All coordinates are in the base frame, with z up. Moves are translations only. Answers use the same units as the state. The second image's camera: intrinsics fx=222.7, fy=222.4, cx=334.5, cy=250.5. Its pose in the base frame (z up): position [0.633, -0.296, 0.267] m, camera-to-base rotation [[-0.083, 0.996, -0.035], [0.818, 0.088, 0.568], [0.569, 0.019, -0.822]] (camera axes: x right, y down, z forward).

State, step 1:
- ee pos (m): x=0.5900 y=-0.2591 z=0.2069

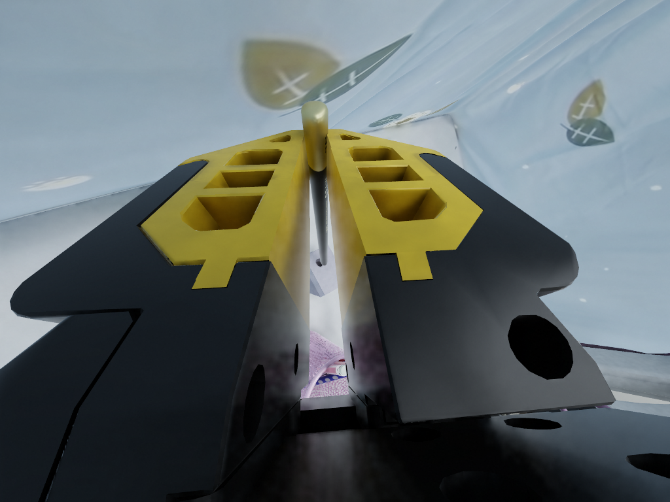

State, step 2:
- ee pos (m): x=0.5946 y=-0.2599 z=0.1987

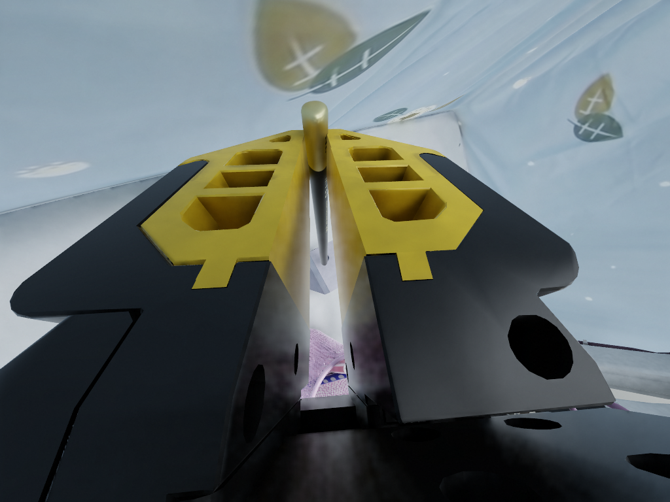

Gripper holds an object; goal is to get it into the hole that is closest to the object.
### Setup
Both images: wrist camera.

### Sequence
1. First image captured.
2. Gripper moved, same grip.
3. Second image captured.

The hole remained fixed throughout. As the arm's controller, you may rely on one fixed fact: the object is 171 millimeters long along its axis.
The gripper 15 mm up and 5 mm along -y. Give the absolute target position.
x=0.5946 y=-0.2649 z=0.2137
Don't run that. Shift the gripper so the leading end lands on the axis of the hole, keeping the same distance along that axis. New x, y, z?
x=0.5871 y=-0.2564 z=0.1983
